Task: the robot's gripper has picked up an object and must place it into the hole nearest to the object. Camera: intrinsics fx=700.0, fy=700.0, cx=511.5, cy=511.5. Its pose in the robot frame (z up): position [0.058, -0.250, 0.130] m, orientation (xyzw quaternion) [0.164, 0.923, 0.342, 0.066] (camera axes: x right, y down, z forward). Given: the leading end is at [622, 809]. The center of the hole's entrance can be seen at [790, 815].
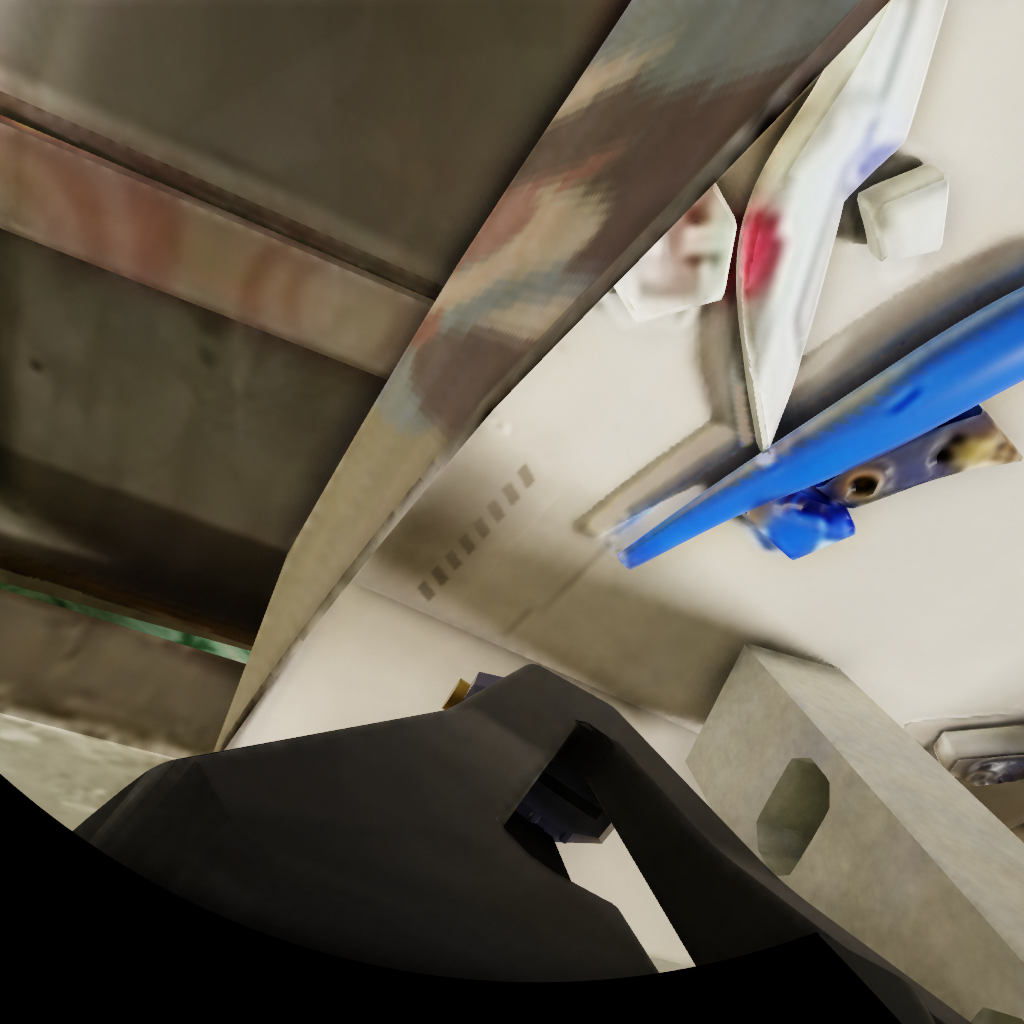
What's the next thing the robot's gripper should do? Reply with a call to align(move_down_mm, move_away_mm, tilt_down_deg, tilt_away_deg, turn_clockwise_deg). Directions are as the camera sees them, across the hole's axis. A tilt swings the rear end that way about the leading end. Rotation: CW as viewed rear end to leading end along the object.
align(-4.2, 10.4, 21, -7, 0)

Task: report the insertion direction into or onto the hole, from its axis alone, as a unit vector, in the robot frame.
[-0.74, 0.67, 0.00]

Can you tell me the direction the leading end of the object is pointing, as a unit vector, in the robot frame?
[-0.63, 0.68, 0.36]

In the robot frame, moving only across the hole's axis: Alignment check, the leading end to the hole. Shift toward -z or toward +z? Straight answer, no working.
-z

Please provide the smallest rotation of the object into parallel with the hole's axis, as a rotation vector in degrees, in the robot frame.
[-14, -16, 5]
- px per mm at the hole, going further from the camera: 4.1
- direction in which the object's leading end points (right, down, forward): [0.83, 0.56, -0.01]
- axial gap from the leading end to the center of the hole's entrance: 35.9 mm
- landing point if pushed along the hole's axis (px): [835, 853]
